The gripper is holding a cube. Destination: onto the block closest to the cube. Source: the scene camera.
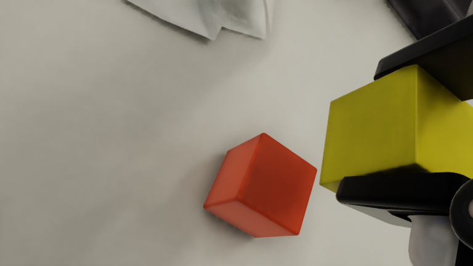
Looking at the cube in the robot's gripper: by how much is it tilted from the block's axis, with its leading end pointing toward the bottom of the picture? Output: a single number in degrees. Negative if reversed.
-0.9

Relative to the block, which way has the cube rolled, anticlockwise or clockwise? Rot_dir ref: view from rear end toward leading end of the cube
Anticlockwise

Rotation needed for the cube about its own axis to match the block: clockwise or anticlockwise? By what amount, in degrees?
7.9° clockwise

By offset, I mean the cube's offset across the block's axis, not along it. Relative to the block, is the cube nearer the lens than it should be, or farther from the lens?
Farther

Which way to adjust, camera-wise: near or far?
Near.

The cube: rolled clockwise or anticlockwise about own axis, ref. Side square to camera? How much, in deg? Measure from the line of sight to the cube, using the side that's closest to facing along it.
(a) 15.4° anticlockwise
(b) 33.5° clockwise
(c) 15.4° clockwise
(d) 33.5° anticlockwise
b

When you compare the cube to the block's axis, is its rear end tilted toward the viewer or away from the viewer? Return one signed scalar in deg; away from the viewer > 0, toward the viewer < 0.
1.8

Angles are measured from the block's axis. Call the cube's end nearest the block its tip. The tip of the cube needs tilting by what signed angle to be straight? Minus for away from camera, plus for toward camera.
-1.8°

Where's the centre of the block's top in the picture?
[281, 182]

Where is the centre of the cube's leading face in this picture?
[358, 160]

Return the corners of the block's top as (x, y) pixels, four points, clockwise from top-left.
[264, 130], [319, 168], [300, 236], [237, 198]

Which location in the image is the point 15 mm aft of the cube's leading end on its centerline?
[400, 148]

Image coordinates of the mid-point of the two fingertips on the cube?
[380, 140]

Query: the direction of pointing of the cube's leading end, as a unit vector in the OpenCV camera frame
[-0.53, 0.28, 0.80]

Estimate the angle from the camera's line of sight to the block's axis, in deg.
38.8

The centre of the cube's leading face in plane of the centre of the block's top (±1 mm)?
No

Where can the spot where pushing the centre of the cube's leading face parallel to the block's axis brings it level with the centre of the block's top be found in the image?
[297, 177]
